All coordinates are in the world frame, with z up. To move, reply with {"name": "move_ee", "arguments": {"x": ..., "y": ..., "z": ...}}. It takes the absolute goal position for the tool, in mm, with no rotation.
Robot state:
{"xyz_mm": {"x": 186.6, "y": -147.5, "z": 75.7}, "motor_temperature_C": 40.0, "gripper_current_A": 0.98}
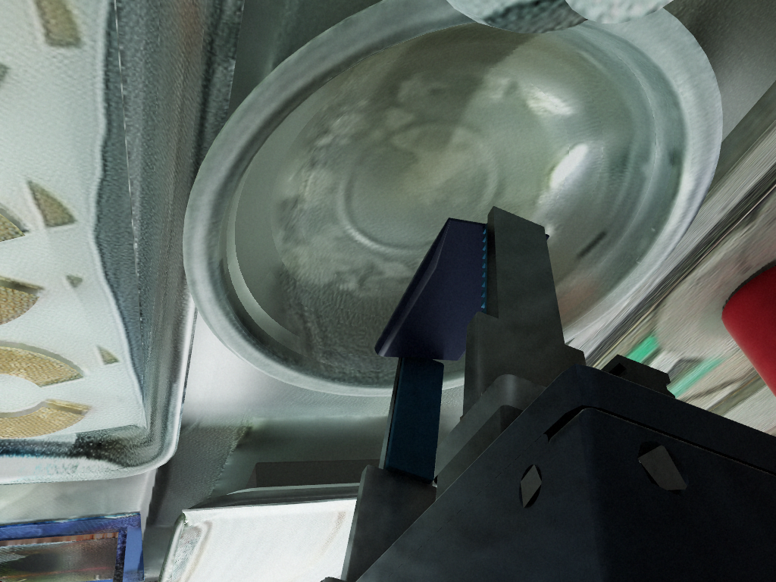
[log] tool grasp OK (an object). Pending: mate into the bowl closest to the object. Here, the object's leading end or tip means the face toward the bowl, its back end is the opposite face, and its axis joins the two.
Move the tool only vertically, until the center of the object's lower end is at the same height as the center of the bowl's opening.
{"name": "move_ee", "arguments": {"x": 186.6, "y": -147.5, "z": 46.6}}
